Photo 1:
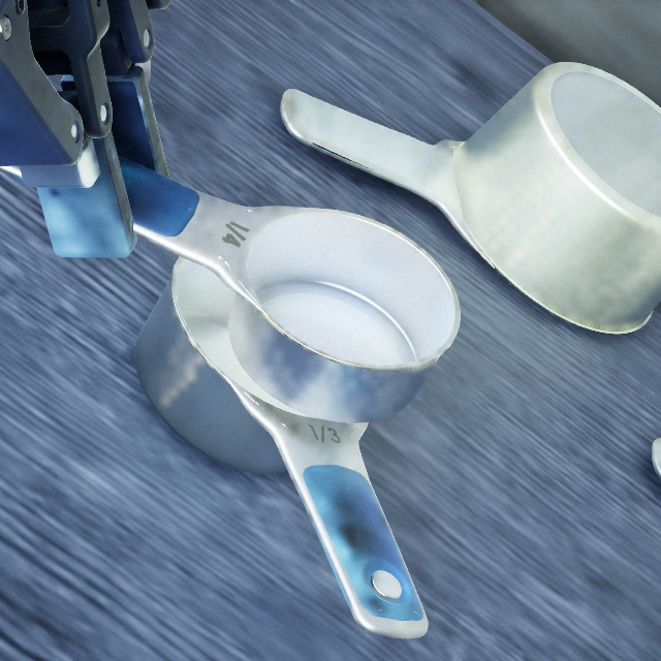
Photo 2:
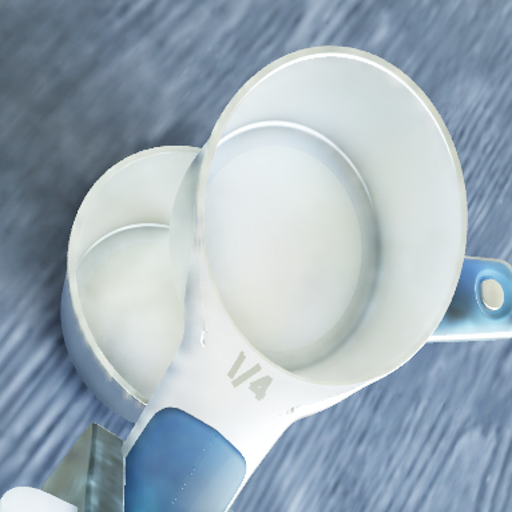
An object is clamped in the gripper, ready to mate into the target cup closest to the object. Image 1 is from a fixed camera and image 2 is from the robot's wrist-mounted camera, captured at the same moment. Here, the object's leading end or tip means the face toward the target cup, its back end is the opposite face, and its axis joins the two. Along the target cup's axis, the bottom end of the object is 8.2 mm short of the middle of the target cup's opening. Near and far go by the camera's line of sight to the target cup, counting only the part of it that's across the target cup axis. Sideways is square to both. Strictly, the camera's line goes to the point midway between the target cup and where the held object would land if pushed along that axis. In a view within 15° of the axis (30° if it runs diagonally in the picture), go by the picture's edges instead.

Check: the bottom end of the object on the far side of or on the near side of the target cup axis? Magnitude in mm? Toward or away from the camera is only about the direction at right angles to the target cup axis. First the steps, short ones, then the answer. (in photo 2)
Photo 2: leading end at (279, 253), target cup at (208, 287)
Photo 1: leading end at (324, 352), target cup at (276, 327)
Let g be the gap along the axis, d the offset away from photo 2's camera, and s the offset downward in photo 2
s ≈ 4.6 mm
In photo 2 it looks 16.9 mm out along the axis: 0.56 g + 0.83 d - 0.02 s = 16.9
In photo 1 it looks 2.9 mm out along the axis: 0.83 g - 0.09 d - 0.56 s = 2.9
Solving: g = 8.2 mm, d = 14.9 mm
=> Far side, 14.9 mm
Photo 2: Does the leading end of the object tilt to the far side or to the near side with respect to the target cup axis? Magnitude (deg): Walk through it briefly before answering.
Leading end at (279, 253)
20 mm back along its center line: (328, 234)
If it were straight, that would be at (333, 208)
The difference has a component of 15.6 px to the near side
At about 3.99 px/mm, that's 15.6 / 3.99 = 3.9 mm
Its back end leans asin(3.9 / 20) = 11° that way, so its leading end points to the far side
=> Far side, 11 degrees
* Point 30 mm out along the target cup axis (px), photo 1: (334, 255)
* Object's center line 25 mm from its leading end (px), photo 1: (352, 285)
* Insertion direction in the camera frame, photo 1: [-0.53, 0.64, 0.55]
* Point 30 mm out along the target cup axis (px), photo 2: (277, 224)
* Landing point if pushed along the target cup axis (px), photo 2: (261, 268)
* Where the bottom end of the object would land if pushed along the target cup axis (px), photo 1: (308, 371)
